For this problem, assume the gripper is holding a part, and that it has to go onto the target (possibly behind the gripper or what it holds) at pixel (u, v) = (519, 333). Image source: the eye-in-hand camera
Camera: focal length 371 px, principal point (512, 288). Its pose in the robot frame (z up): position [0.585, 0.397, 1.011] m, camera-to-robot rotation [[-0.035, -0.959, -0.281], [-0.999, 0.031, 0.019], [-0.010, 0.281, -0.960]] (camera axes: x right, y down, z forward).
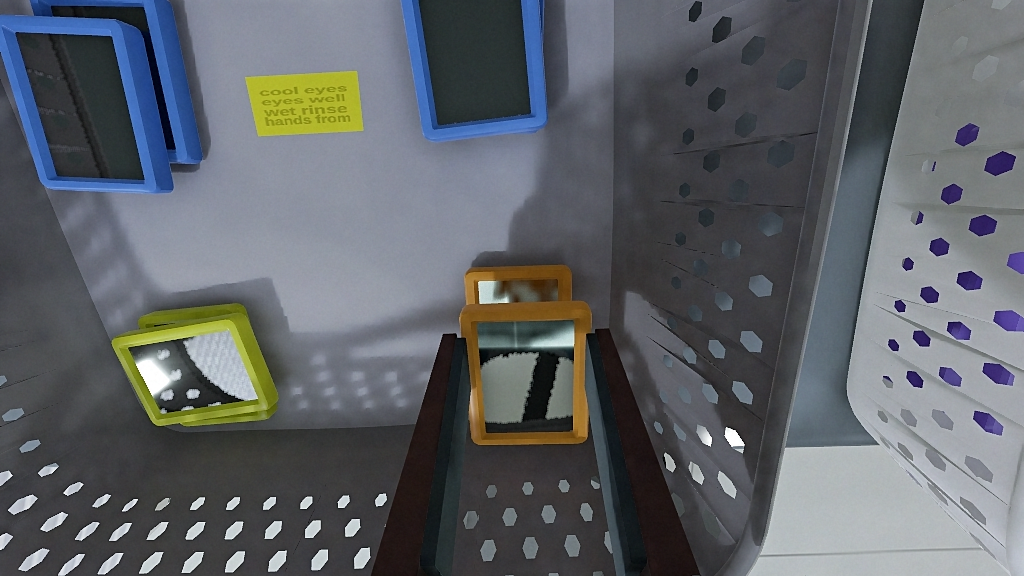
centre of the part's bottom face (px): (527, 370)
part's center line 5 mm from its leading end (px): (527, 379)
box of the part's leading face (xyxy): [461, 299, 588, 432]
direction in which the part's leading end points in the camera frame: [0.03, -0.34, 0.94]
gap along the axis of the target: 2.1 cm
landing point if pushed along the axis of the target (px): (525, 345)
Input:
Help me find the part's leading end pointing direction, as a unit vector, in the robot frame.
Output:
[0.06, -0.02, -1.00]
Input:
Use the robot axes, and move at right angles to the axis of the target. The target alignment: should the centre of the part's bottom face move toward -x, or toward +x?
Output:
+x
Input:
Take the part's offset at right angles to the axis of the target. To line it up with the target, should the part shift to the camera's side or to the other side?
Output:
the camera's side
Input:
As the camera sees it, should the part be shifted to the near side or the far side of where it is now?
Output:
the near side
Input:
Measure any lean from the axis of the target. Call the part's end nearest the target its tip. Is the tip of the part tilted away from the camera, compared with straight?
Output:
No
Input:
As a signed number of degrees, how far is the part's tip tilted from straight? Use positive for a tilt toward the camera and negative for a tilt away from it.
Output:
+4°
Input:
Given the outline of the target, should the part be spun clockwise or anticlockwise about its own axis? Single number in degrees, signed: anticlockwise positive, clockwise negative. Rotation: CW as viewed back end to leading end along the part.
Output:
0
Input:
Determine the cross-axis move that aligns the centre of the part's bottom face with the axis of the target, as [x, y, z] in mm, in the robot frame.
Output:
[5.1, 2.2, 0.0]
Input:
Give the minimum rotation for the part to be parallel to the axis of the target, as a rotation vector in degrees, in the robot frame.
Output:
[1, 4, 0]
